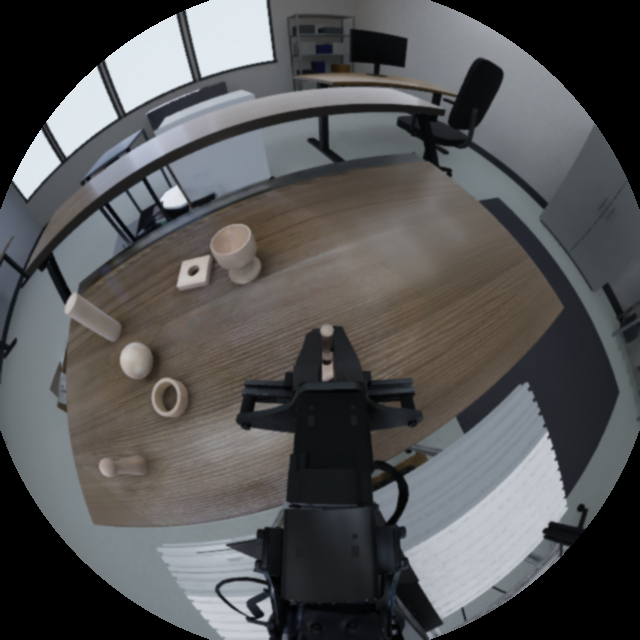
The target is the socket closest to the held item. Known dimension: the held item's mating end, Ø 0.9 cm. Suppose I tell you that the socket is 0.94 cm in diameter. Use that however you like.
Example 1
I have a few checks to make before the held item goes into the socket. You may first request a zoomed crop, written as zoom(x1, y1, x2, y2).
zoom(290, 300, 390, 400)
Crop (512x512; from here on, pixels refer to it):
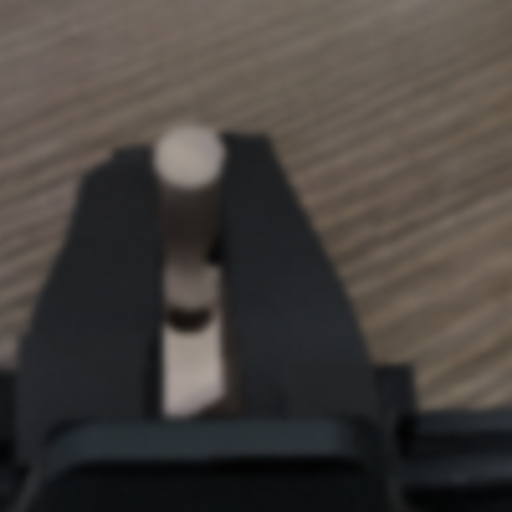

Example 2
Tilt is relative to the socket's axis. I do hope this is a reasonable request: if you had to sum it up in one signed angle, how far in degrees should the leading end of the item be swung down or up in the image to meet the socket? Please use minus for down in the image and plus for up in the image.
+3°

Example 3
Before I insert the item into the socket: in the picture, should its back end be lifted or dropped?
Dropped
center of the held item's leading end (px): [190, 284]
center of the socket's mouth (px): [188, 305]
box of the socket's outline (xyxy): [160, 278, 217, 333]
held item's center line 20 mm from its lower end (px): [189, 238]
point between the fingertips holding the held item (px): [190, 207]
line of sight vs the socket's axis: 15 degrees
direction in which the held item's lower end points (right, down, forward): [0.04, 0.47, 0.88]

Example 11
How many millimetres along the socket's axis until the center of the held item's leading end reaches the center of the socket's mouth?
Hard to tell from nearly end-on: probably 1 to 23 mm. A side view would help.
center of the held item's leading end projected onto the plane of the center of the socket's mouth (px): [191, 307]
